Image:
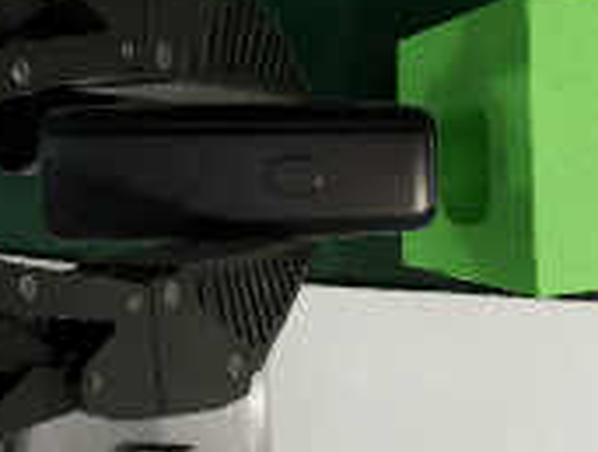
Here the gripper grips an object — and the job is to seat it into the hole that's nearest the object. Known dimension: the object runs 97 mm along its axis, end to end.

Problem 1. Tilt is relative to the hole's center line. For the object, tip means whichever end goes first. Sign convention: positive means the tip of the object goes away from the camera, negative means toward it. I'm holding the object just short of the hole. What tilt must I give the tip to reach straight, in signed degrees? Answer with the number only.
9

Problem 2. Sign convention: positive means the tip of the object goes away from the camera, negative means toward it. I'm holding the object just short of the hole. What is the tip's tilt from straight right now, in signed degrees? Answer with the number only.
-9

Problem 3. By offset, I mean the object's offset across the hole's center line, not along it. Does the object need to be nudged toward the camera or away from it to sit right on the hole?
Away from it

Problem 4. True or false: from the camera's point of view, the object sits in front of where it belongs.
True
